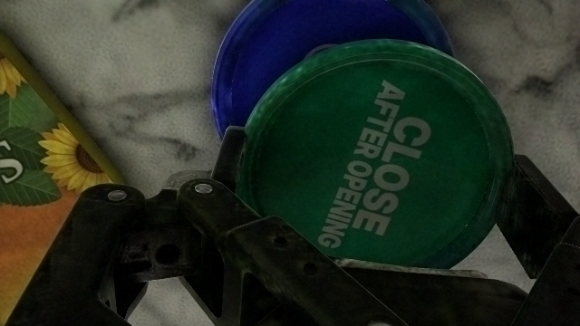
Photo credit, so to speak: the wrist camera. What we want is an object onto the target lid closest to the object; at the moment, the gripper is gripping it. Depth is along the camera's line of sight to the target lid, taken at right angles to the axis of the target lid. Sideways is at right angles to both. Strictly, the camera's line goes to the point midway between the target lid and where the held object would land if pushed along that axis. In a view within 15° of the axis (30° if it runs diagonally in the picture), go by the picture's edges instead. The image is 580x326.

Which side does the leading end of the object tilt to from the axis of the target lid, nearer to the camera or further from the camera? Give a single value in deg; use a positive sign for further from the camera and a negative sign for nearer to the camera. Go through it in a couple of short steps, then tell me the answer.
If it were straight, the object would be seen about 28° from end-on
It's seen about 28° from end-on
Its rear end leans 28 - 28 = 0°
Final answer: 0
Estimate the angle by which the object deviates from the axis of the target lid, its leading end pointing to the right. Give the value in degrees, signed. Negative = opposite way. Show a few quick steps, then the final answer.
Leading end at (371, 173)
10 mm back along its center line: (376, 188)
If it were straight, that would be at (378, 186)
The difference has a component of 3.0 px to the left
At about 3.3 px/mm, that's 3.0 / 3.3 = 0.9 mm
Its rear end leans asin(0.9 / 10) = 5° that way, so its leading end points to the right
Final answer: 5
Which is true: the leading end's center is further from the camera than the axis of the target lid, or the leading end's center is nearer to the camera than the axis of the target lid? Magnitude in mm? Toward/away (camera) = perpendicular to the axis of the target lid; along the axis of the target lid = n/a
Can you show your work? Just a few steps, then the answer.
Leading end at (371, 173), target lid at (336, 100)
Gap along the axis ≈ 21.2 mm
Pushed straight on, it lands at (358, 148)
Its miss has a component of 52.9 px further from the camera
Scale that way ≈ 2.63 px/mm
Offset = 52.9 / 2.63 = 20.1 mm
Final answer: Further, 20.1 mm
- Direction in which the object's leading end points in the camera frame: [0.01, -0.44, 0.90]
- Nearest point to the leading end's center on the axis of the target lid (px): (347, 120)
